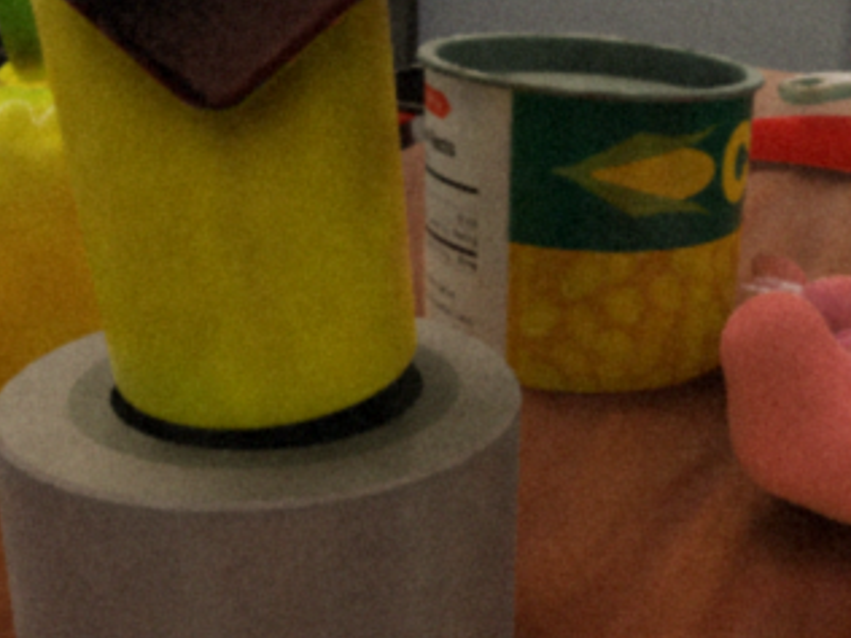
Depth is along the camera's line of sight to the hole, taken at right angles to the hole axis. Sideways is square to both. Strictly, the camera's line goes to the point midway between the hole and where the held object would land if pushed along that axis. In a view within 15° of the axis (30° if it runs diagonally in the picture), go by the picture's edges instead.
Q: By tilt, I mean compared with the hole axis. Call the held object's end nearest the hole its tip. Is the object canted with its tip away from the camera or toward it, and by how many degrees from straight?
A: Tip away from the camera, 6°
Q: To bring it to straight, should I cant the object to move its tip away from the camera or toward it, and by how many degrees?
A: Tip toward the camera, 6°
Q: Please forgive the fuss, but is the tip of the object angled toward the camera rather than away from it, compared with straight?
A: No
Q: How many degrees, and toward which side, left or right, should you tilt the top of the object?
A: 5 degrees, right
